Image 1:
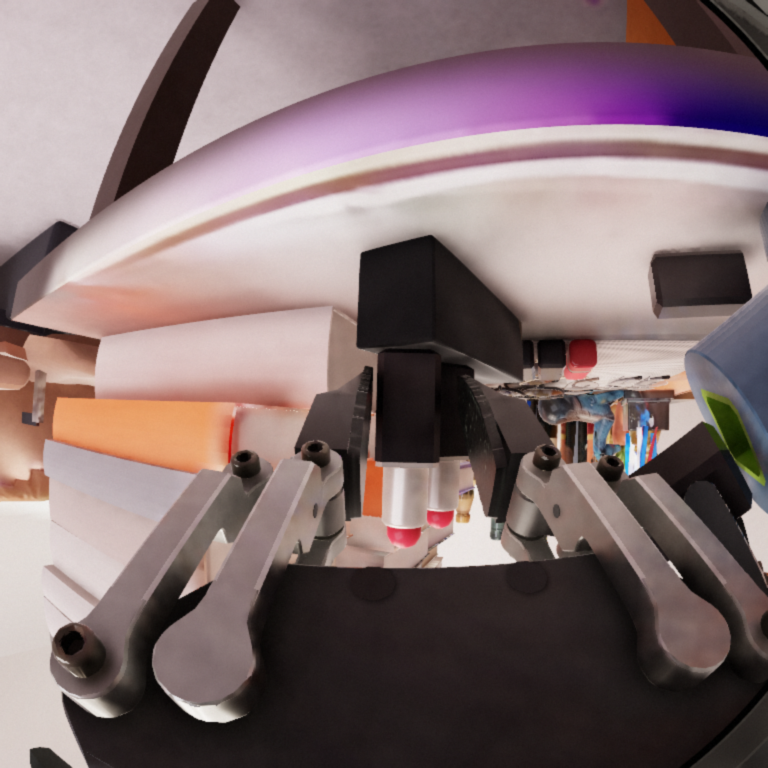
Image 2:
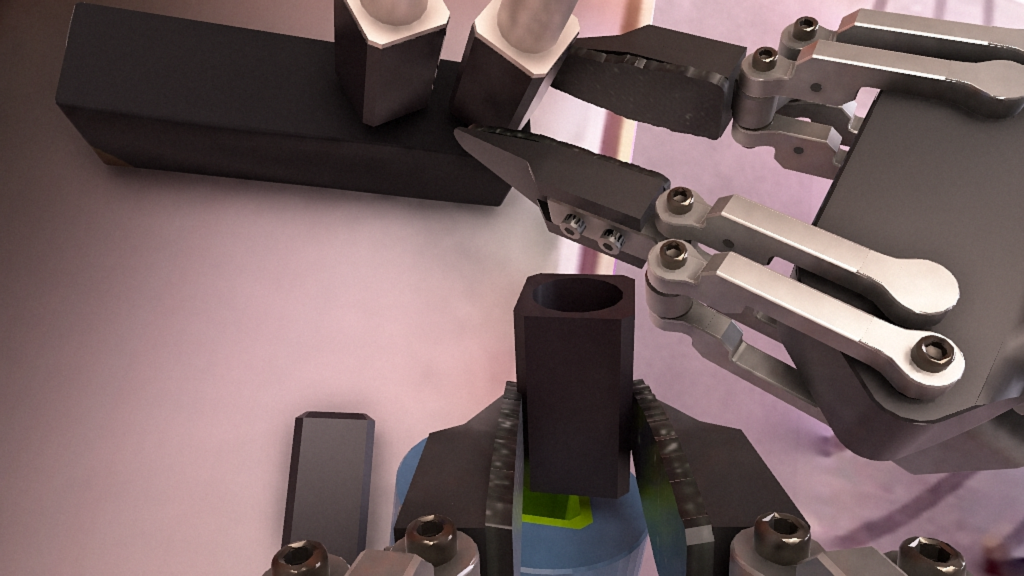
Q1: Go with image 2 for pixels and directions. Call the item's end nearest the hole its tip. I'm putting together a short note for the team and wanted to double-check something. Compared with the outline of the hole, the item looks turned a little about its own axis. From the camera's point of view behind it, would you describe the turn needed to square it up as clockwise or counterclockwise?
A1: Counterclockwise

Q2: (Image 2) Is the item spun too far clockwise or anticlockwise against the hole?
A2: clockwise

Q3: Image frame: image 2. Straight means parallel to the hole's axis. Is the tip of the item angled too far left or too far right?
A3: Too far right

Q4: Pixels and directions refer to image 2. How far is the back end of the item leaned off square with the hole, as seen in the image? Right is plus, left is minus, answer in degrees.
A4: -9°

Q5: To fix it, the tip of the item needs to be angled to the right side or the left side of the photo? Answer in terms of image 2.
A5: It needs to be angled to the left side.

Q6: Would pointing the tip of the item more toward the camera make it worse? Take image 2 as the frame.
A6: No

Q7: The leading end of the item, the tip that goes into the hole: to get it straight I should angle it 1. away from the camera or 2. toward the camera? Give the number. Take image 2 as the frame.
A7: 2

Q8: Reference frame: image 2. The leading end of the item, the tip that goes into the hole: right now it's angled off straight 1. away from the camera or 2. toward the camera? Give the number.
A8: 1

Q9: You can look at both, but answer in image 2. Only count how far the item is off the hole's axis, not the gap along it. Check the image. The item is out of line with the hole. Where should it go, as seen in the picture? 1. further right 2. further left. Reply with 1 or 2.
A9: 2

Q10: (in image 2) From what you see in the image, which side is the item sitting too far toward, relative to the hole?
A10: The right

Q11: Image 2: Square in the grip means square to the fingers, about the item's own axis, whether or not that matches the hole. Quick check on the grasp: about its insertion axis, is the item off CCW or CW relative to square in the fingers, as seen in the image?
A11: CW

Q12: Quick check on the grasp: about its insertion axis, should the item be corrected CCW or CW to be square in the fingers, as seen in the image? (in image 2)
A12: CCW

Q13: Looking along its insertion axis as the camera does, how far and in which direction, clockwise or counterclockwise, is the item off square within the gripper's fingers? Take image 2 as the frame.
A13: It's 8° clockwise off square in the fingers.
